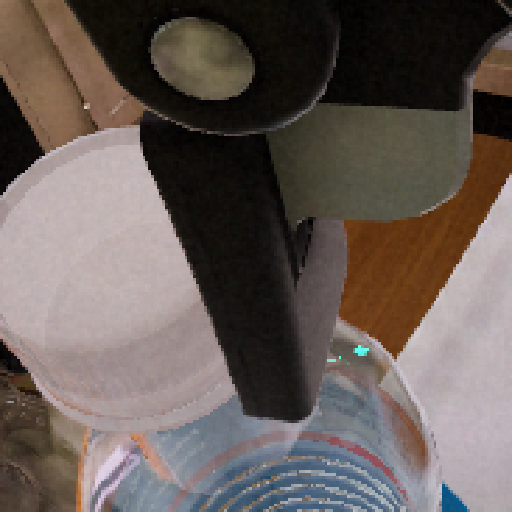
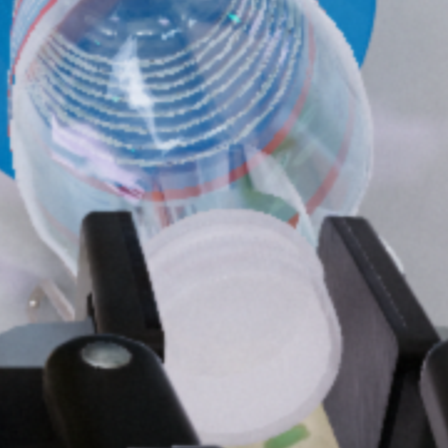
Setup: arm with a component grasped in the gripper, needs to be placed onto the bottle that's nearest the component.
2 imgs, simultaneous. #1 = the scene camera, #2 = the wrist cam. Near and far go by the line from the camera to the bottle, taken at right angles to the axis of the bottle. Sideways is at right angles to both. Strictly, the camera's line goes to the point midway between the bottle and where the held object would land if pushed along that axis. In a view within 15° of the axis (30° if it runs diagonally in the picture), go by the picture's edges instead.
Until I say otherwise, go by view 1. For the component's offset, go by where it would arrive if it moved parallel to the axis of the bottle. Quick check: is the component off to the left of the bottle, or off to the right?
It's off to the left.
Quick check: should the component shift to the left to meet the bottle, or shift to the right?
It should shift to the right.
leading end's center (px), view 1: (147, 310)
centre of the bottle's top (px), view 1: (191, 337)
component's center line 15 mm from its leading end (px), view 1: (96, 225)
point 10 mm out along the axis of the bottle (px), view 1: (167, 285)
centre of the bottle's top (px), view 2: (235, 270)
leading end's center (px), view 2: (222, 303)
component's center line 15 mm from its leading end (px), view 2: (239, 365)
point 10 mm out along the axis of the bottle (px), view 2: (247, 305)
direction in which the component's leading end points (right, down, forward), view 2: [0.04, -0.40, 0.92]
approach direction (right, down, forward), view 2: [0.04, -0.36, 0.93]
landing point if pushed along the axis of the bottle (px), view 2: (214, 278)
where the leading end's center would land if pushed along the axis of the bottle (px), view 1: (165, 344)
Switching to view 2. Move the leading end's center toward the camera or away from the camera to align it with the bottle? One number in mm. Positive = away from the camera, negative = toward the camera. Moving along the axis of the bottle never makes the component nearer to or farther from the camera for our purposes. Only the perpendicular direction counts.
0
